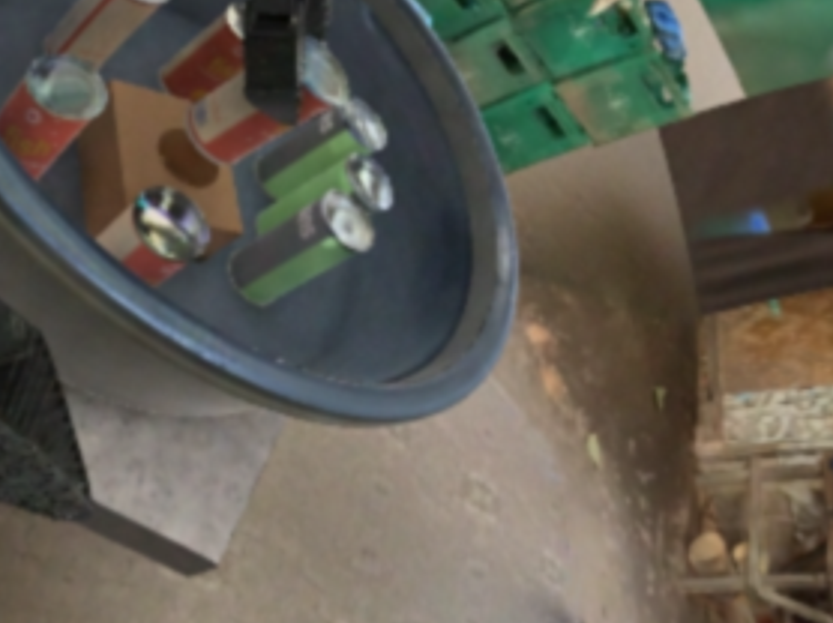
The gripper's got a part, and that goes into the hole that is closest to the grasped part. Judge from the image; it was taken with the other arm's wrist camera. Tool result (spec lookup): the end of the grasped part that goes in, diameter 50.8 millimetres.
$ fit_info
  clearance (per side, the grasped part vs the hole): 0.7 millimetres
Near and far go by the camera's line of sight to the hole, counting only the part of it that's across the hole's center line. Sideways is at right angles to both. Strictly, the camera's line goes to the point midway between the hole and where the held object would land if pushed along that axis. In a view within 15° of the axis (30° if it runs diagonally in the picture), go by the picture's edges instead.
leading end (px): [213, 133]
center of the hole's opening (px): [188, 157]
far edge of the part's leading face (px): [229, 121]
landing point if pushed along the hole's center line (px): [180, 161]
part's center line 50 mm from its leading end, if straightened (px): [266, 92]
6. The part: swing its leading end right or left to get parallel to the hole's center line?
right
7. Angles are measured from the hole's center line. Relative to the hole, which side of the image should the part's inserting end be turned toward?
Right
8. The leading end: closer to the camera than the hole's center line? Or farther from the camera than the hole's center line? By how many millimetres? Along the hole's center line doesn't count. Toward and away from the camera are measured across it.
Can't tell exactly from this view: somewhere between 16.0 mm closer and 2.0 mm closer. A closer look or another angle would help.
